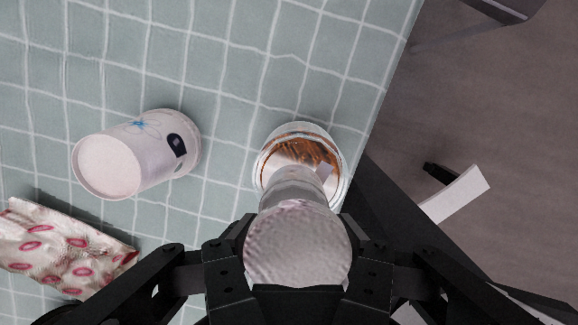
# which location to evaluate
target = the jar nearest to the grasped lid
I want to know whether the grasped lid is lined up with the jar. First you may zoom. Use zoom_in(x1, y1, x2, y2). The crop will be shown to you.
zoom_in(230, 145, 410, 325)
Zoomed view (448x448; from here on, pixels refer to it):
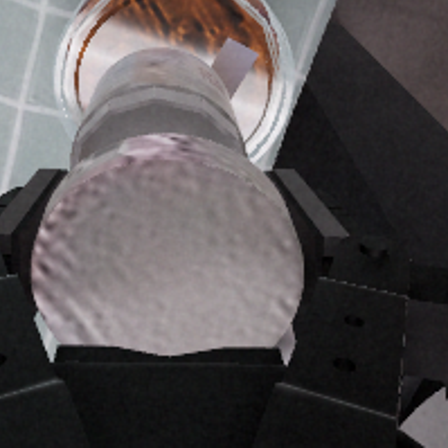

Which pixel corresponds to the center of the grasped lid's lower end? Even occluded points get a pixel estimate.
[166, 248]

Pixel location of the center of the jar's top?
[158, 182]

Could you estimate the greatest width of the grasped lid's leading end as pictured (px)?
253 px

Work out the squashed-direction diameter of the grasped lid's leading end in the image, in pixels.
217 px

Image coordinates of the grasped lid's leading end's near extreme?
[168, 132]

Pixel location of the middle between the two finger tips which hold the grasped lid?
[165, 209]

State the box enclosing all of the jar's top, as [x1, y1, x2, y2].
[69, 99, 248, 259]

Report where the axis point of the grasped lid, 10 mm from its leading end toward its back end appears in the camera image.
[166, 279]

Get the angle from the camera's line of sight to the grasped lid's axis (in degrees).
35 degrees

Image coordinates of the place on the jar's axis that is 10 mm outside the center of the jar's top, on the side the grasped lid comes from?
[157, 203]

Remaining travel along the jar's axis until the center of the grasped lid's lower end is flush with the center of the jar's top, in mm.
32.0 mm

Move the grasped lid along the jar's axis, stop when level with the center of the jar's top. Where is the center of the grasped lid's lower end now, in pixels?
[166, 173]

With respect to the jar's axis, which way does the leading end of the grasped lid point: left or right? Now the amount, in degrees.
Left, 1 degree

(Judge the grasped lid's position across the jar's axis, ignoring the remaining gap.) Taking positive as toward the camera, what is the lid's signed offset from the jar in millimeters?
+2.9 mm

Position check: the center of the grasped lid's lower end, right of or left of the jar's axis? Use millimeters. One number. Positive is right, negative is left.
2.2

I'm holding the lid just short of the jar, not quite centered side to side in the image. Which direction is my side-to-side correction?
Leftward.

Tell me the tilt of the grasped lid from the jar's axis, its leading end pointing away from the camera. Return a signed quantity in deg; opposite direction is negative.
1
